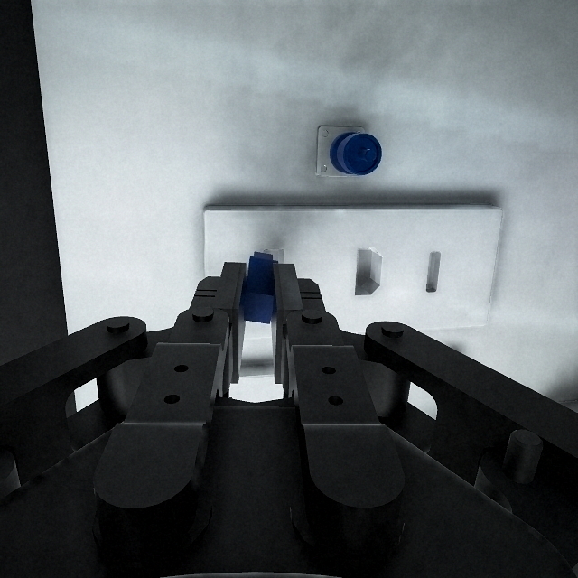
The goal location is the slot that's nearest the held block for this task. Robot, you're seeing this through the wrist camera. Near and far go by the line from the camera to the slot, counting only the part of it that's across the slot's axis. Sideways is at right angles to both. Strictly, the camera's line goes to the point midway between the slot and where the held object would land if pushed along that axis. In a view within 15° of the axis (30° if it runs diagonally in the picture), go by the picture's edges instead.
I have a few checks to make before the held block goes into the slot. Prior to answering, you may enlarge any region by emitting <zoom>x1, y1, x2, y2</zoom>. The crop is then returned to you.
<zoom>200, 210, 310, 320</zoom>
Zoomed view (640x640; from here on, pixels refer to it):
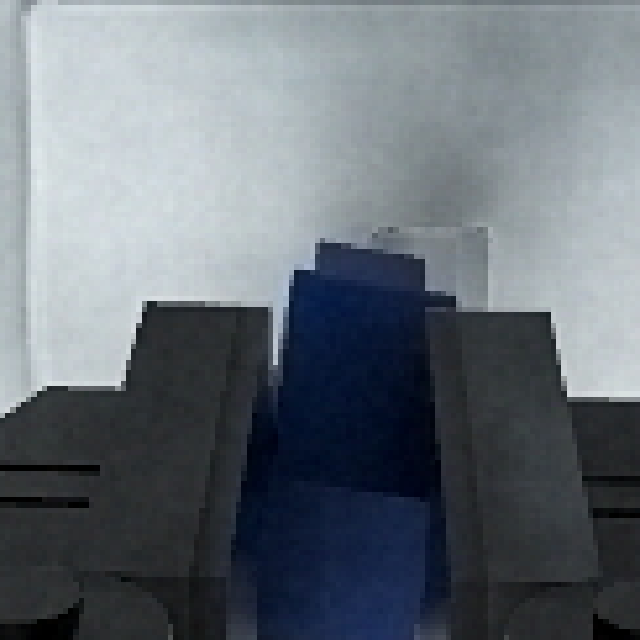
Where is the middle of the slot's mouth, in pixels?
(429, 380)
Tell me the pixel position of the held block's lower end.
(345, 389)
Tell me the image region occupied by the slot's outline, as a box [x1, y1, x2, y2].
[368, 228, 490, 529]
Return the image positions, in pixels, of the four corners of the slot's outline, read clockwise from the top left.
(371, 230), (490, 228), (484, 524), (368, 529)
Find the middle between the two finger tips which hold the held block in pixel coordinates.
(343, 524)
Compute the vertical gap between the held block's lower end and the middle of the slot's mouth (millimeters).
8.6
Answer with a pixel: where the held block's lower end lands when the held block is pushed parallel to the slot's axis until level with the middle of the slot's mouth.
(326, 352)
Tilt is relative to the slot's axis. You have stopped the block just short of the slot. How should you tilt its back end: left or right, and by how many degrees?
Right, 11°
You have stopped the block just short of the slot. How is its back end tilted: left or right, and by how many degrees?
Left, 11°
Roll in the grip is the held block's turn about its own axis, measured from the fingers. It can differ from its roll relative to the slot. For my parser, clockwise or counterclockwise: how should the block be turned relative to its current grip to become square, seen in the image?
counterclockwise
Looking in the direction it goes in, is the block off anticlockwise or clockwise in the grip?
clockwise
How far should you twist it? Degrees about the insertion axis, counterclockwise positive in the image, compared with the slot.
+9
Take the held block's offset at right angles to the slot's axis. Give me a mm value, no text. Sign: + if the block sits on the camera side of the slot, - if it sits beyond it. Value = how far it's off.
5.1
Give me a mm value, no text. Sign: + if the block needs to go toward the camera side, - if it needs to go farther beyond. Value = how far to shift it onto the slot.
-5.1
